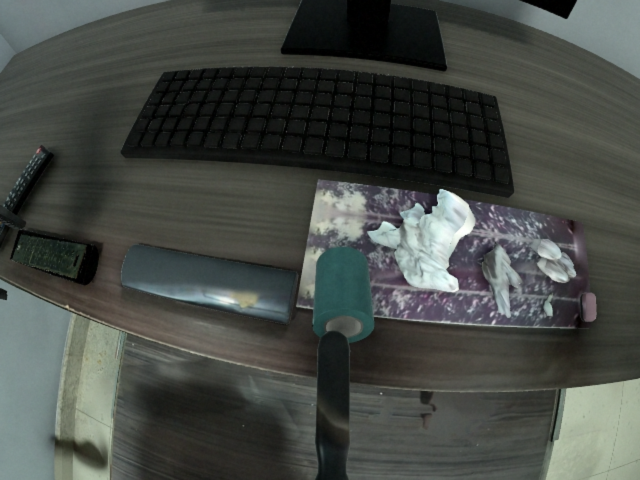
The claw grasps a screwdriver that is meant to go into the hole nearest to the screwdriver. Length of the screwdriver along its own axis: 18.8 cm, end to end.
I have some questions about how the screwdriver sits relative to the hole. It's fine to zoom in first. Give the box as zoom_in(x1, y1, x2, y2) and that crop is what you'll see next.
zoom_in(240, 270, 420, 450)
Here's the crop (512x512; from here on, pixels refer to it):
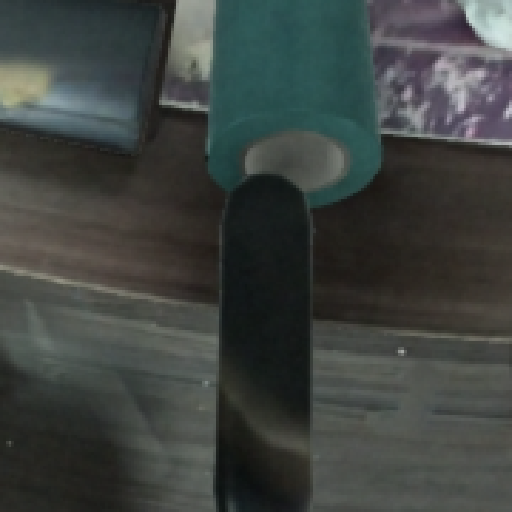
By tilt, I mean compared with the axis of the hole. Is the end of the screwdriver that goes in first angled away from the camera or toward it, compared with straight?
toward
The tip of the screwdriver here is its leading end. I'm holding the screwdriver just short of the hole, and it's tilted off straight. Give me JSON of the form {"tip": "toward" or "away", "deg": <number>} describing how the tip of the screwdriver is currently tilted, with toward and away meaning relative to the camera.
{"tip": "toward", "deg": 15}
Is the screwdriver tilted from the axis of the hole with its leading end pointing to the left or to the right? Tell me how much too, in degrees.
0°
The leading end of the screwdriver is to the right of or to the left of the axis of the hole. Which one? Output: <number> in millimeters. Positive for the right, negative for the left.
-6
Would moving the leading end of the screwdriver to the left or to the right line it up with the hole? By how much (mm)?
right, 6 mm
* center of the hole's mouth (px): [294, 163]
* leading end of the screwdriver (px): [266, 175]
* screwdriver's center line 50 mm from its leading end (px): [264, 419]
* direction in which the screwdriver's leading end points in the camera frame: [0.02, -0.82, 0.58]
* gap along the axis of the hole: 3 mm
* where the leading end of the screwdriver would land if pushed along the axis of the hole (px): [267, 162]
